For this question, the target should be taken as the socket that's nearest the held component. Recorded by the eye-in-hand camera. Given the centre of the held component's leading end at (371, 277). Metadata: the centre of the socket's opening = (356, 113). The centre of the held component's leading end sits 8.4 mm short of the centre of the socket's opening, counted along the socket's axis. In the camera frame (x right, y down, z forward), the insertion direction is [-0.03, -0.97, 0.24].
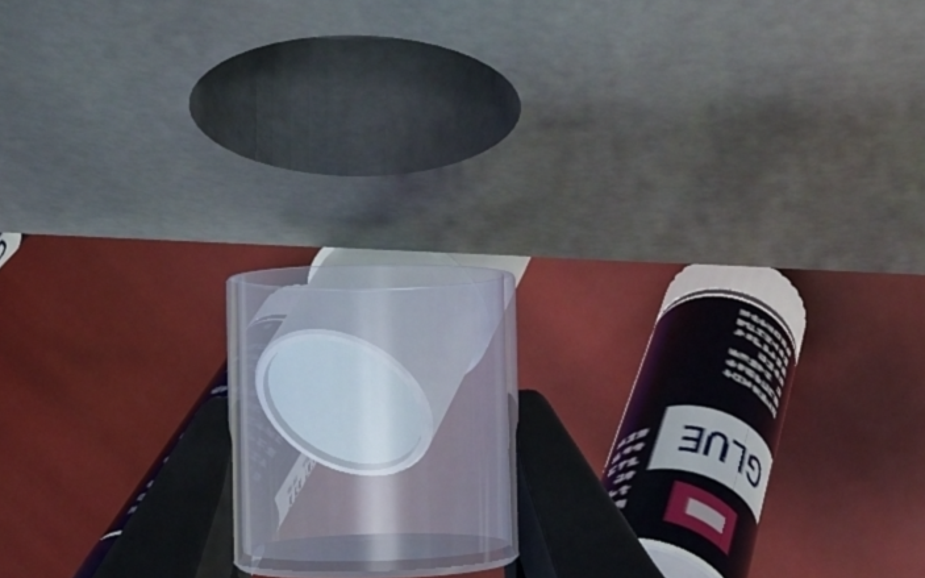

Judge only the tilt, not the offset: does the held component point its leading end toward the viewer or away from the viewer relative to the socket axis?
Toward
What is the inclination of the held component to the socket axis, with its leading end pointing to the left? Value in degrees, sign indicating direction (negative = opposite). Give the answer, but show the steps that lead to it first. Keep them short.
Leading end at (371, 277)
20 mm back along its center line: (376, 506)
If it were straight, that would be at (373, 504)
The difference has a component of 3.2 px to the right
At about 11.71 px/mm, that's 3.2 / 11.71 = 0.3 mm
Its rear end leans asin(0.3 / 20) = 1° that way, so its leading end points to the left
Final answer: 1
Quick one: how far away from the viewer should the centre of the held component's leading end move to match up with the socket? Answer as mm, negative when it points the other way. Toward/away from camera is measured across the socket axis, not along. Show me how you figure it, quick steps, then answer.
Leading end at (371, 277), socket at (356, 113)
Gap along the axis ≈ 8.4 mm
Pushed straight in, it lands at (371, 187)
Its miss has a component of 73.2 px away from the viewer
Scale that way ≈ 4.75 px/mm
Offset = 73.2 / 4.75 = 15.4 mm
Final answer: -15.4
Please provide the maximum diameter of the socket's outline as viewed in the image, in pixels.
332 px
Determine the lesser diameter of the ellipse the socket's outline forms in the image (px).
141 px
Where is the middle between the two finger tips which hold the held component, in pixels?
(375, 436)
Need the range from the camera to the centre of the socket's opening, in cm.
11.4 cm
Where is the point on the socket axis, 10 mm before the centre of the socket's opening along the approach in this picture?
(357, 234)
